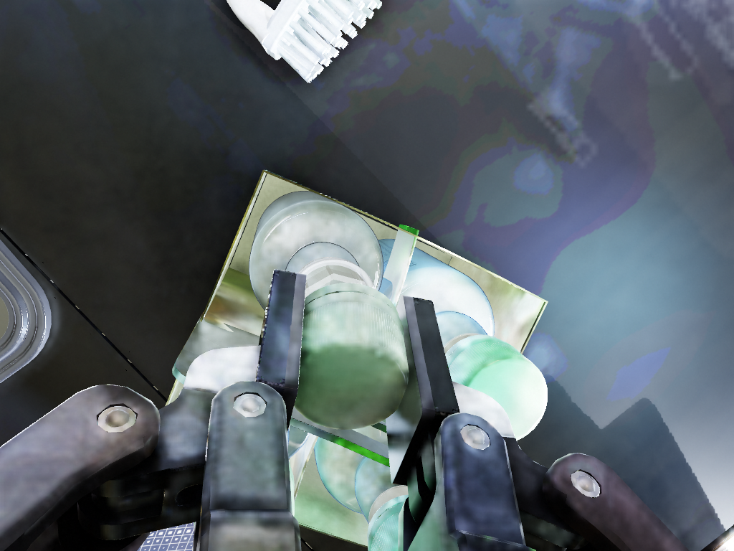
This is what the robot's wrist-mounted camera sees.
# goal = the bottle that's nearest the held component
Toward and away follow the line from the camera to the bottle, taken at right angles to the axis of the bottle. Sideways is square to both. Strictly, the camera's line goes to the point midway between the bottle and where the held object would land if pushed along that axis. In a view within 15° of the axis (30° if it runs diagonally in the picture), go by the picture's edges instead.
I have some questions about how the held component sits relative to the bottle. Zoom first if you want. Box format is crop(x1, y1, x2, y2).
crop(230, 230, 400, 400)
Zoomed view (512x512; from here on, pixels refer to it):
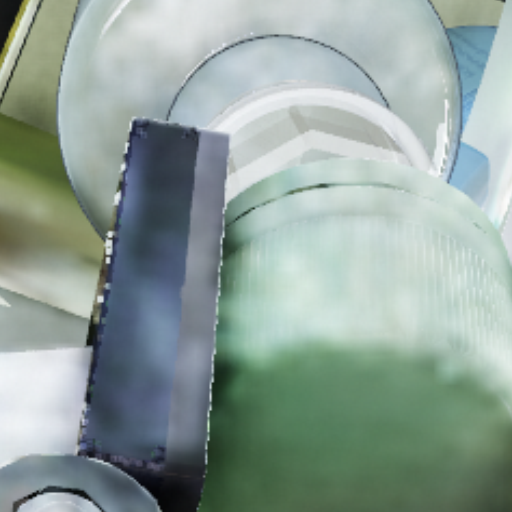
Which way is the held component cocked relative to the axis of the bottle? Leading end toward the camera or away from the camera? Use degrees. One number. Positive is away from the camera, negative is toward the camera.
-19
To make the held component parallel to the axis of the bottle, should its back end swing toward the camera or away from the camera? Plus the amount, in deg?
toward, 19°
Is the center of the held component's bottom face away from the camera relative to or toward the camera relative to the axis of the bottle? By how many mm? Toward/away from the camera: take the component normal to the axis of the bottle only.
away, 0.8 mm
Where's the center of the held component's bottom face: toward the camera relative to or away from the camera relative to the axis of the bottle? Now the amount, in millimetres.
away, 0.8 mm
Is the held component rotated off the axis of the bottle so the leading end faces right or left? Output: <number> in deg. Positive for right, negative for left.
14
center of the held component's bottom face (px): [349, 291]
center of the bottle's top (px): [325, 254]
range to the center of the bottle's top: 14.1 cm
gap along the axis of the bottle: 9.9 mm
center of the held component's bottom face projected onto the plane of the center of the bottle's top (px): [334, 259]
